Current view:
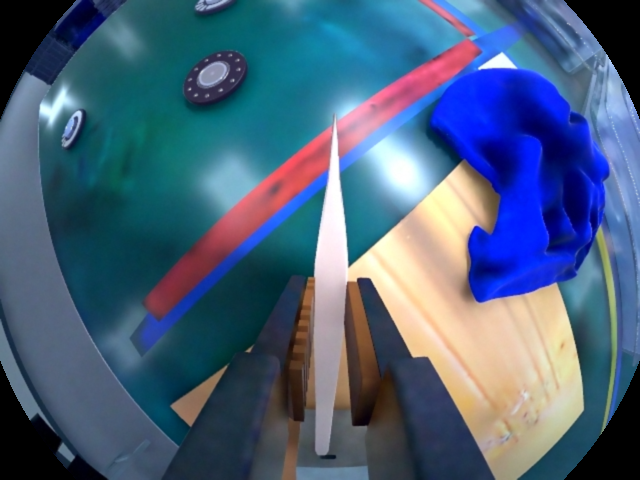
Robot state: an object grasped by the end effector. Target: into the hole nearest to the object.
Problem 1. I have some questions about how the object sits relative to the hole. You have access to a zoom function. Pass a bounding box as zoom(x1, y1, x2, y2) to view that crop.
zoom(270, 380, 370, 480)
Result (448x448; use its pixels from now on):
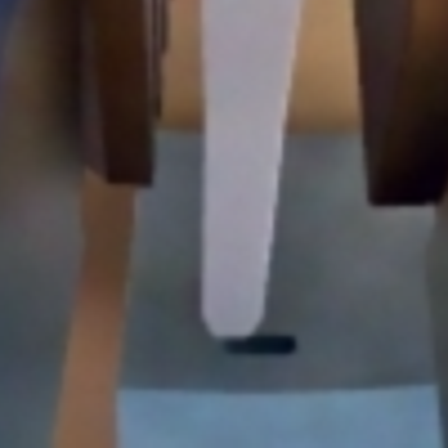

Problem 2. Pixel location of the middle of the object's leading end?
(231, 330)

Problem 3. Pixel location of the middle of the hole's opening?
(259, 345)

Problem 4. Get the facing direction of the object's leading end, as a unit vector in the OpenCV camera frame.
[-0.04, 1.00, -0.02]

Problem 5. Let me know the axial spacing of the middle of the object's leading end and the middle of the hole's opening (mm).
1.8 mm

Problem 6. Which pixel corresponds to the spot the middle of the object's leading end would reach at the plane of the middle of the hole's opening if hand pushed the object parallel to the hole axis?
(230, 340)

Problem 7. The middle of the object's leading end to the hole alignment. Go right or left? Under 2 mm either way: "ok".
right

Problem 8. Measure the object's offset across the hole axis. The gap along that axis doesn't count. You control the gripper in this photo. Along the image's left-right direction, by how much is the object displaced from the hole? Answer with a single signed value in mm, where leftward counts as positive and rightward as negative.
+2.8 mm
